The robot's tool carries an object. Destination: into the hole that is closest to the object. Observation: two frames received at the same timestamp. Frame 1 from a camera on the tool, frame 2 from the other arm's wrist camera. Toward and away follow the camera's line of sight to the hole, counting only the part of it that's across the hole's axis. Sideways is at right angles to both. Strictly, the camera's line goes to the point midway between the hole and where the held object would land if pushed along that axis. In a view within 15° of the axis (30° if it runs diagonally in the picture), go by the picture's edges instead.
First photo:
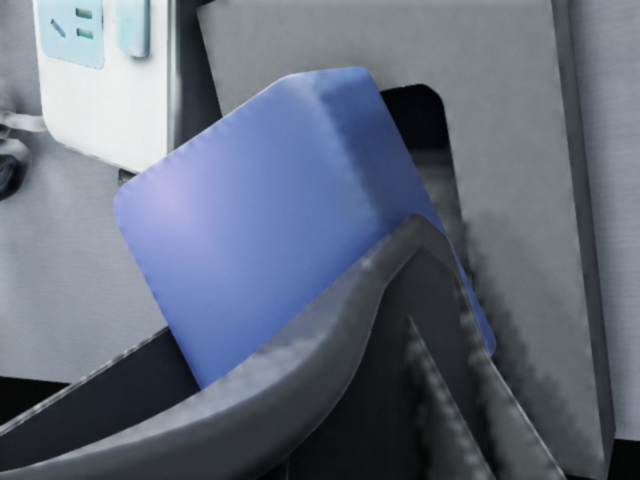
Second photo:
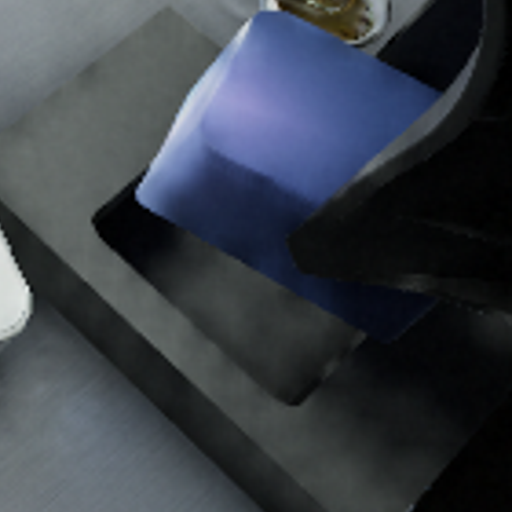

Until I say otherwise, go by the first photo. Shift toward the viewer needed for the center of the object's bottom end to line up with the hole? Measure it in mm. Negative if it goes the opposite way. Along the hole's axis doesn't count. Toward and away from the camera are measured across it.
-5.5
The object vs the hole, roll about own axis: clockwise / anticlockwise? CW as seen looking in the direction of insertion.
anticlockwise
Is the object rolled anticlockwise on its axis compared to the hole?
yes
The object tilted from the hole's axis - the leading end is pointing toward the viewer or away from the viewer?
away
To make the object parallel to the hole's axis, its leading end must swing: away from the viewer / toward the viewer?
toward
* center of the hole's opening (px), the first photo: [364, 230]
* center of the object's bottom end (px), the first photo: [337, 247]
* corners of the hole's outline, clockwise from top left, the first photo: [256, 119], [439, 77], [484, 353], [309, 342]
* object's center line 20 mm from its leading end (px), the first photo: [300, 272]
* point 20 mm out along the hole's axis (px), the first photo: [329, 251]
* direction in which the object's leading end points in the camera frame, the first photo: [0.45, -0.28, 0.85]
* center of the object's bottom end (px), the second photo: [286, 203]
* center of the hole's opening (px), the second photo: [245, 255]
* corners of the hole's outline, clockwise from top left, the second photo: [82, 221], [205, 117], [411, 290], [290, 414]
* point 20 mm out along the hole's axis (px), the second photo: [277, 224]
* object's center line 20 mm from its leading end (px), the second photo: [325, 163]
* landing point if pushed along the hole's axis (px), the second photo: [249, 240]
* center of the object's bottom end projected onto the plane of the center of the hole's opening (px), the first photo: [378, 221]
